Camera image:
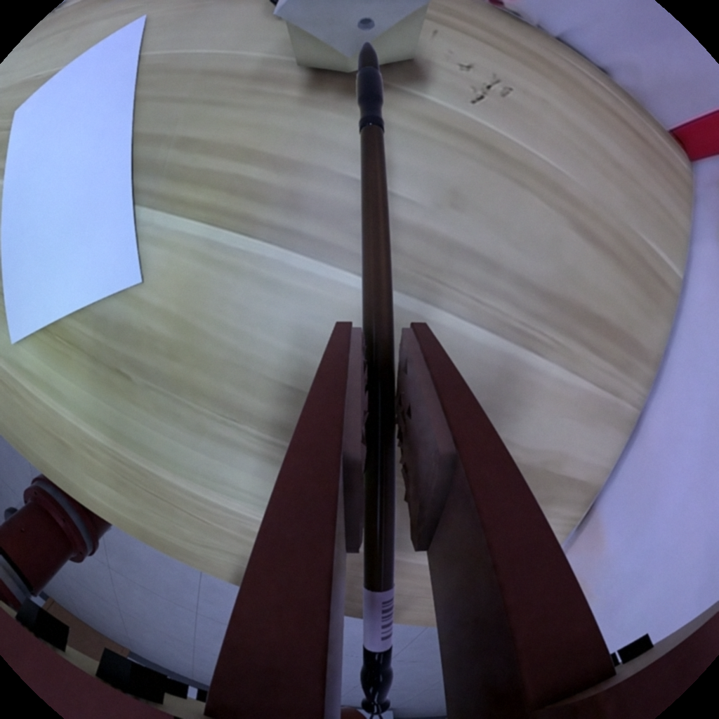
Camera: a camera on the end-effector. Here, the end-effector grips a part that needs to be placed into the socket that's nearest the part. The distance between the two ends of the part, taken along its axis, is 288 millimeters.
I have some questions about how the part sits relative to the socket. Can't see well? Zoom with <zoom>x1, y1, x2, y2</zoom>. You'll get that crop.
<zoom>320, 0, 420, 100</zoom>
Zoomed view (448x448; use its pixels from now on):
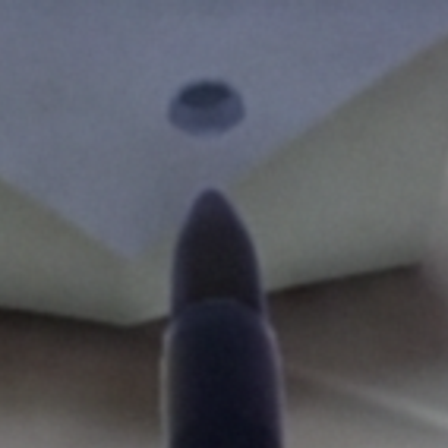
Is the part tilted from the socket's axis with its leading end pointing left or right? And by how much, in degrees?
Right, 2 degrees
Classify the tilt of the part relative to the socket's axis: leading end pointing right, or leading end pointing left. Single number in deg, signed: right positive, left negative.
2
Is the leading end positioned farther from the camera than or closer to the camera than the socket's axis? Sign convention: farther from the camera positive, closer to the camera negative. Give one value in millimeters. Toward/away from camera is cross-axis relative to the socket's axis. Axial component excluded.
3
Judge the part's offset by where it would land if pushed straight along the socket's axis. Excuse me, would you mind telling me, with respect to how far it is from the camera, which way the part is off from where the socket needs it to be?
Too far from the camera
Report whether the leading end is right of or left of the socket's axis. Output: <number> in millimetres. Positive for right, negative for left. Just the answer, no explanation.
-1
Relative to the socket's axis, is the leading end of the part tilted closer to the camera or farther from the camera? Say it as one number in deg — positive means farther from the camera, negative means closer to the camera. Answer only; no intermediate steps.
1
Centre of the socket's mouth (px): (205,108)
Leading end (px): (210,188)
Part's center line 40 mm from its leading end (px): (220,364)
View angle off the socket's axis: 23 degrees
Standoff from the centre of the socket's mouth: 18 mm
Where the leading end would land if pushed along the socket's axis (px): (200,128)
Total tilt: 3 degrees
